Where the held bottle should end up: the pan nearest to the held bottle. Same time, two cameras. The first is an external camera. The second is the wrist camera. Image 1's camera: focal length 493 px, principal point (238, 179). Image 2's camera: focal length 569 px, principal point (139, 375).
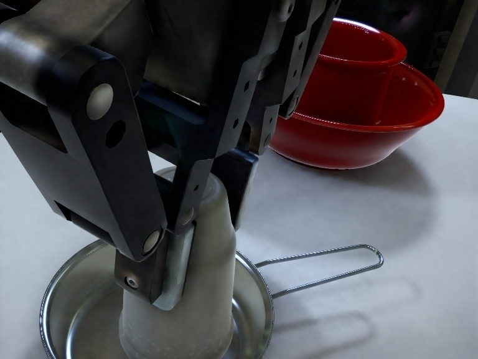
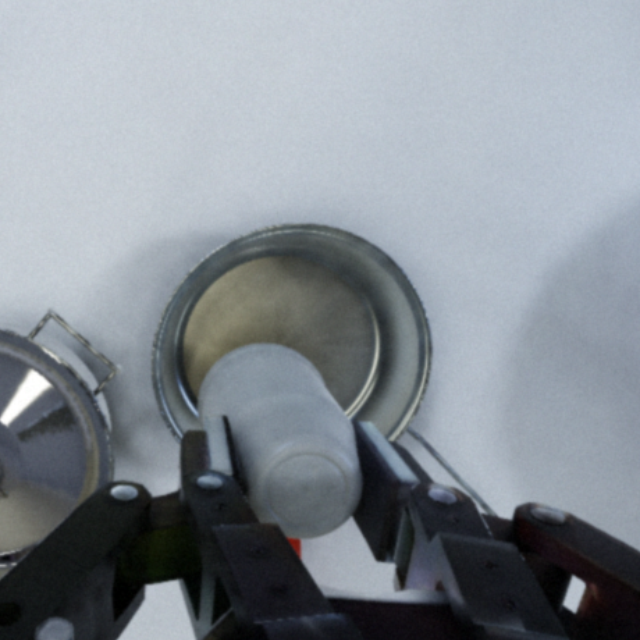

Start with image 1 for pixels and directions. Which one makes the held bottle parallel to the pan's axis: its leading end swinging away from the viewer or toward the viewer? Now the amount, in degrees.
0°
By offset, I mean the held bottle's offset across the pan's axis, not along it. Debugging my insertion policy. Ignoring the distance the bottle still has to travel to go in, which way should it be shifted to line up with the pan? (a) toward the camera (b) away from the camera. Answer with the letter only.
b
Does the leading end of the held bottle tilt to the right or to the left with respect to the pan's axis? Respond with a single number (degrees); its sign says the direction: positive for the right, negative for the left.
+1
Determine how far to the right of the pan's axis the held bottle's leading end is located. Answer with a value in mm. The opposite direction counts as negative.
+7.0
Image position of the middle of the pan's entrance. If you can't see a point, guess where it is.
(161, 301)
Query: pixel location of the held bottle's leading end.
(176, 327)
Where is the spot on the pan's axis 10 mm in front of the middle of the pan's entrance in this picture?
(162, 285)
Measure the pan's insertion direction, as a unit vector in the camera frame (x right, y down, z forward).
[-0.12, 0.81, 0.57]
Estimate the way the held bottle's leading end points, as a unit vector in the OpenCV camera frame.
[-0.11, 0.81, 0.57]
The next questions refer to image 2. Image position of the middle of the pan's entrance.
(289, 366)
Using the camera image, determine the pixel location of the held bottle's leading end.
(260, 404)
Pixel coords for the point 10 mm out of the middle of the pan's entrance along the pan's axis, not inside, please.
(295, 373)
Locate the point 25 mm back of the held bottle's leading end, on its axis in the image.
(272, 427)
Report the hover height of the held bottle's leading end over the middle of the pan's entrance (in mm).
2.4 mm
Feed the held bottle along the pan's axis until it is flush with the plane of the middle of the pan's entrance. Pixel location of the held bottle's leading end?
(259, 402)
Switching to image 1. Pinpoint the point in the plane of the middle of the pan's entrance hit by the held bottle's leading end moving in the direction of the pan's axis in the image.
(176, 331)
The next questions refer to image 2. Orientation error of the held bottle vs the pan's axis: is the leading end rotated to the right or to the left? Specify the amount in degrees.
0°
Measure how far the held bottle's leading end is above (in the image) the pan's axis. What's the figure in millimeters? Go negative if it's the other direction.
-13.8
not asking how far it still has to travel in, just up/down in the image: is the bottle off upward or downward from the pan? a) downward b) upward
a
